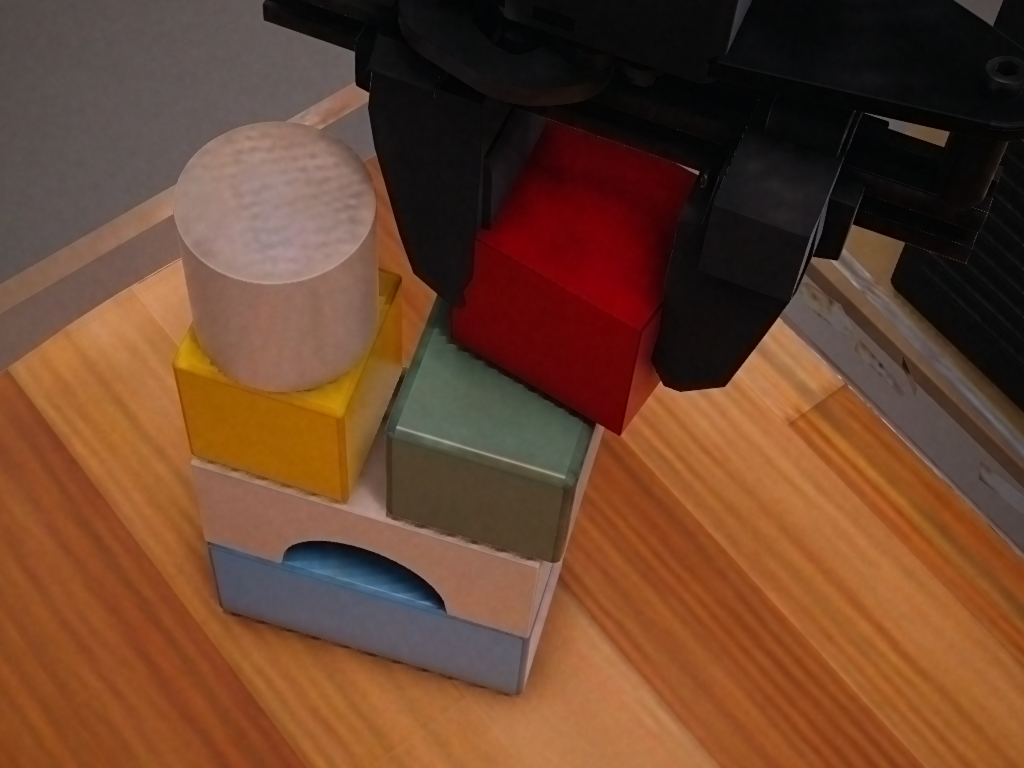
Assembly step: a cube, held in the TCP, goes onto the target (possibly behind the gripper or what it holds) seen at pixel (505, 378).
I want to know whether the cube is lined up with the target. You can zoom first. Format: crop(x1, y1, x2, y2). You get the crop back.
crop(210, 110, 750, 650)
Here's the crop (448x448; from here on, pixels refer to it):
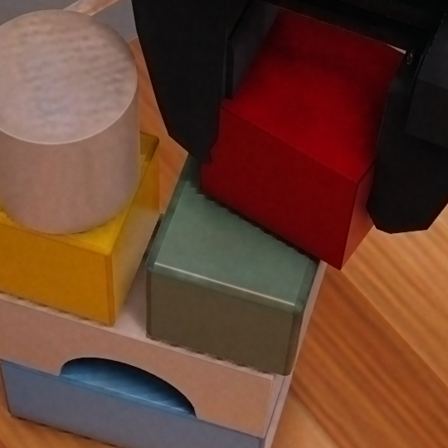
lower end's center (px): (309, 177)
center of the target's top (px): (245, 223)
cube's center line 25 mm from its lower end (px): (321, 97)
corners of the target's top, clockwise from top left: (192, 140), (343, 183), (302, 310), (143, 264)
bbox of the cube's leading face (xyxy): [199, 89, 418, 271]
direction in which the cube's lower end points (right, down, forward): [-0.05, 0.53, 0.85]
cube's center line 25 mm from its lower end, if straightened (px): (322, 98)
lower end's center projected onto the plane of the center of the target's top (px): (309, 181)
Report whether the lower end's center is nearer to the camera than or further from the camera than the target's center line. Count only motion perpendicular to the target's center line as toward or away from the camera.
further
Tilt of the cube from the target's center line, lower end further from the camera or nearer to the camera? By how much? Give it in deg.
nearer, 0.5°
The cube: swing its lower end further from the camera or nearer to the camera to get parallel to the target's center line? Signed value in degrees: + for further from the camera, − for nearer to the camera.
0.5
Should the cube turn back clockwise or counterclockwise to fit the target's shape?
counterclockwise
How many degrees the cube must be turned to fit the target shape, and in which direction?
16.4° counterclockwise
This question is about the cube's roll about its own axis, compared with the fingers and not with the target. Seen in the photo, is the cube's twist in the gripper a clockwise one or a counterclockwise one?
It's a clockwise twist.
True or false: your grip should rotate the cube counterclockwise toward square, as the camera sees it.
True
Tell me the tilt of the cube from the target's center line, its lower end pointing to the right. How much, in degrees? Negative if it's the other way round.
0.3
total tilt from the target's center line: 0.6°
